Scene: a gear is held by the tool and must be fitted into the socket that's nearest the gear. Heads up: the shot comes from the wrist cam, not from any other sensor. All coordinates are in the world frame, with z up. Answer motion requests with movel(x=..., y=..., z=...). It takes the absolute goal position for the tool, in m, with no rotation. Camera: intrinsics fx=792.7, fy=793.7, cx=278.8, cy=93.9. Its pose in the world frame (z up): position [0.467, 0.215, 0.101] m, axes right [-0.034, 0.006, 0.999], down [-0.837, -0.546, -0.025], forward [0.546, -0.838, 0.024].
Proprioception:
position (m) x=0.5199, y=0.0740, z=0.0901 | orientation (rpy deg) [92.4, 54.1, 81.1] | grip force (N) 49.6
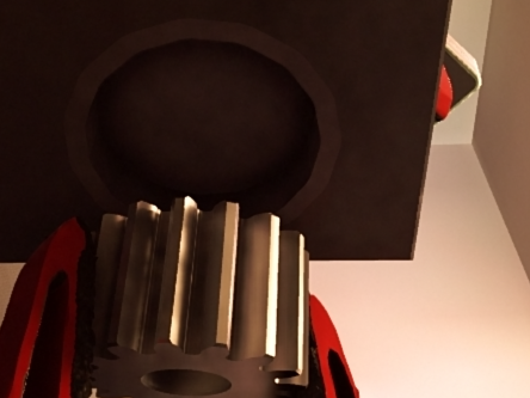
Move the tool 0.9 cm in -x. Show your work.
Now at x=0.5199, y=0.0740, z=0.0901
Move by x=-0.0090, y=0.0000, z=0.0000
x: 0.5199 - 0.0090 = 0.5109
y: 0.0740 + 0.0000 = 0.0740
z: 0.0901 + 0.0000 = 0.0901
Answer: movel(x=0.5109, y=0.0740, z=0.0901)

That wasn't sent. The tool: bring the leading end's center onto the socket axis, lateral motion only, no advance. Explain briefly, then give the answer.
Now at x=0.5199, y=0.0740, z=0.0901
Move by x=0.0061, y=0.0130, z=0.0010
x: 0.5199 + 0.0061 = 0.5260
y: 0.0740 + 0.0130 = 0.0870
z: 0.0901 + 0.0010 = 0.0911
Answer: movel(x=0.5260, y=0.0870, z=0.0911)
